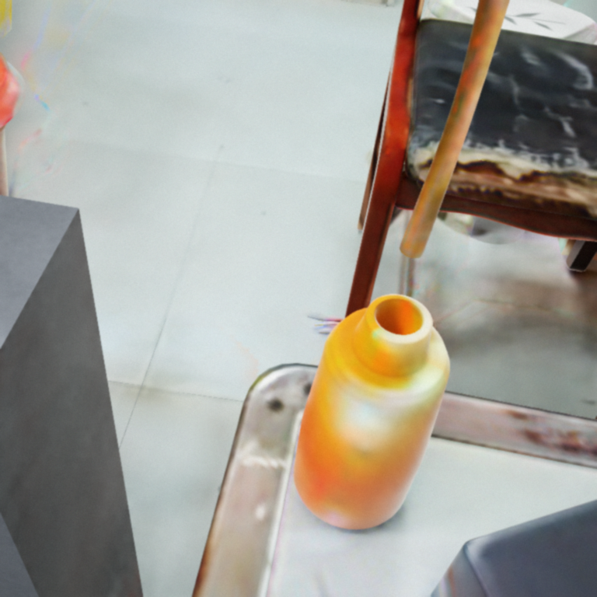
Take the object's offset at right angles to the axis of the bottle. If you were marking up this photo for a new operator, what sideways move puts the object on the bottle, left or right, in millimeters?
Right, 2.2 mm
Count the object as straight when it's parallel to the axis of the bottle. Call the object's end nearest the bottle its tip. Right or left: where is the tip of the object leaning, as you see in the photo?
left
